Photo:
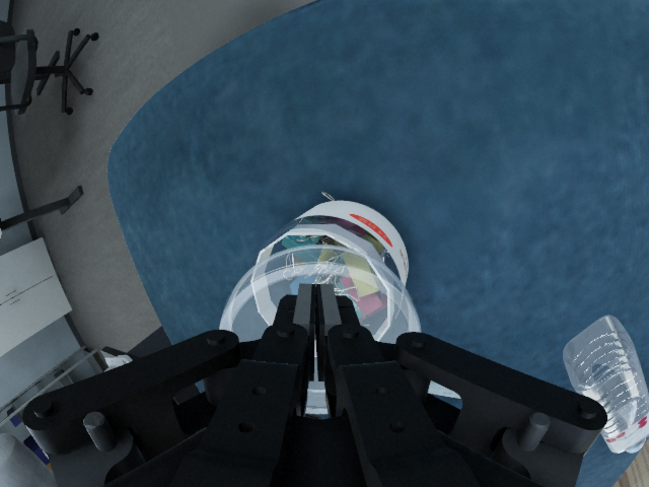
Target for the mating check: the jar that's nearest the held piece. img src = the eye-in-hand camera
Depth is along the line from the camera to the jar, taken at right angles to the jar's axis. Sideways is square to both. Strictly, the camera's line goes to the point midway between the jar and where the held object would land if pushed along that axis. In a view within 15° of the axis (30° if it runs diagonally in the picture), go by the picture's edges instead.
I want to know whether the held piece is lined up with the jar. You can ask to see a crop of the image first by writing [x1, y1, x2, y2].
[140, 107, 520, 487]
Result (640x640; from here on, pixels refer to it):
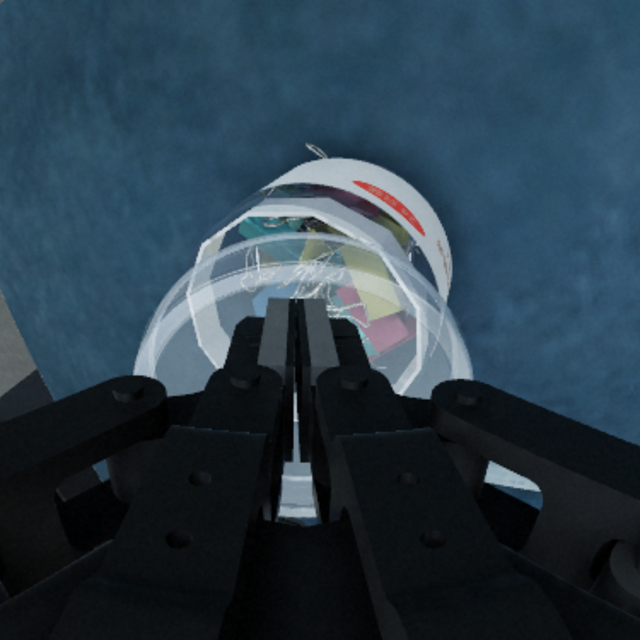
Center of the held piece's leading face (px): [303, 378]
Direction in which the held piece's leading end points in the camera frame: [-0.01, -0.36, 0.93]
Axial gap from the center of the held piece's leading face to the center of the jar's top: 24 mm
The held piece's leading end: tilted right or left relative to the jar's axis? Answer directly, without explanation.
Left
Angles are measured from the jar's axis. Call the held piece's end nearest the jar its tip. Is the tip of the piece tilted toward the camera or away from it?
away
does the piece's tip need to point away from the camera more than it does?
no
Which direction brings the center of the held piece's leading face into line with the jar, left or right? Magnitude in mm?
Left, 11 mm
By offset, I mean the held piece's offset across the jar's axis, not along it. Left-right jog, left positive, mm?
11 mm
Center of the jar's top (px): [295, 330]
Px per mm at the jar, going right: 2.8
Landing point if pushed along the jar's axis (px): [326, 340]
